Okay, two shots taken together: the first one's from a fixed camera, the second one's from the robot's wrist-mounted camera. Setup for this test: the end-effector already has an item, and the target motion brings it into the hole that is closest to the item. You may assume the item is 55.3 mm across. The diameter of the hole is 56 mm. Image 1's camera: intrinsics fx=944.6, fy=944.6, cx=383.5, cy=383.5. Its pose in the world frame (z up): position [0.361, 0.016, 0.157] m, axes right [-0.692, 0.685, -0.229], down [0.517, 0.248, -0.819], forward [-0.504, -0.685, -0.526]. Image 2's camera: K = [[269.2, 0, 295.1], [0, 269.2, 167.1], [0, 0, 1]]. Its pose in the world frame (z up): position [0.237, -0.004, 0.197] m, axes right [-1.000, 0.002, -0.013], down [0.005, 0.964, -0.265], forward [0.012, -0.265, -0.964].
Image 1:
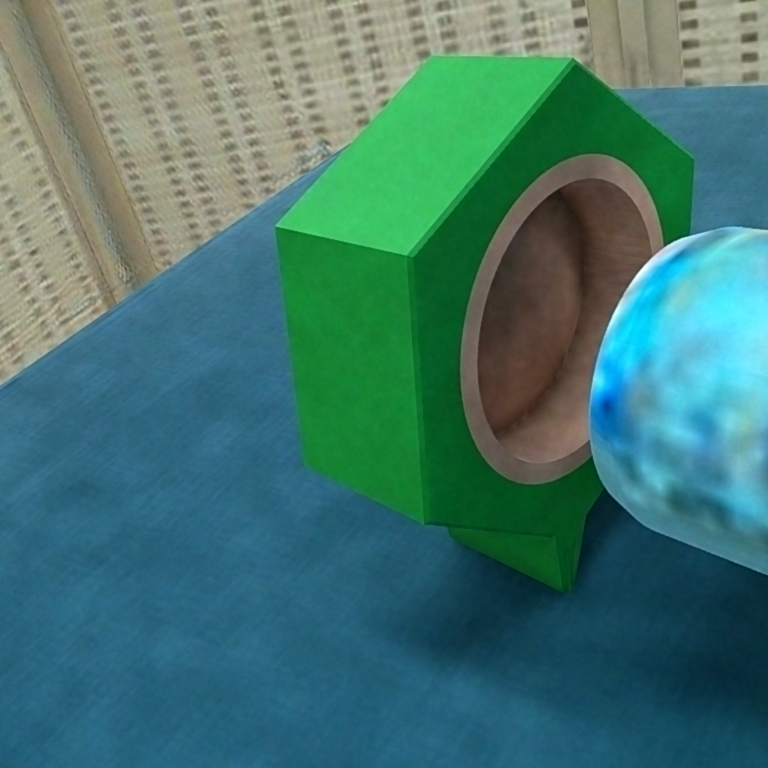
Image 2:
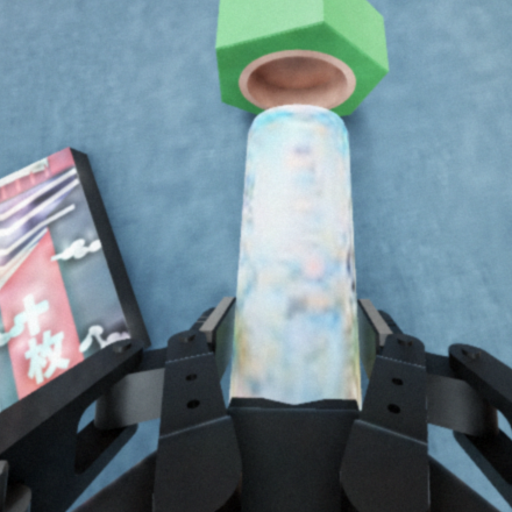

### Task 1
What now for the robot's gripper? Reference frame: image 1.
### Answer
Shift the item 4.3 mm up in the image and 4.1 mm toward the camera. Then slide it straight in.
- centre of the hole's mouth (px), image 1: [573, 325]
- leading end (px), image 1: [671, 374]
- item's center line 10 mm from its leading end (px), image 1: [722, 387]
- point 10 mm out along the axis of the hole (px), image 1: [617, 336]
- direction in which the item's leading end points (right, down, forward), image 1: [-0.67, -0.23, 0.71]
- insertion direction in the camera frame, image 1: [-0.68, -0.25, 0.69]
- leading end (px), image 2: [298, 127]
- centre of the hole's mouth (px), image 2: [297, 89]
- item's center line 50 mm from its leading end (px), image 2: [297, 216]
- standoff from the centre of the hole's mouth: 20.6 mm
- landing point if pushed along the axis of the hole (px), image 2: [298, 94]
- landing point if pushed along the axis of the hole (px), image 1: [578, 349]
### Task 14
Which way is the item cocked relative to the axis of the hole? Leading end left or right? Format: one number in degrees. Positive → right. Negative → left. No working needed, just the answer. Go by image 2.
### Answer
1
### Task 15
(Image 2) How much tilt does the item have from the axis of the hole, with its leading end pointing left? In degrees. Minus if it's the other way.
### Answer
-1
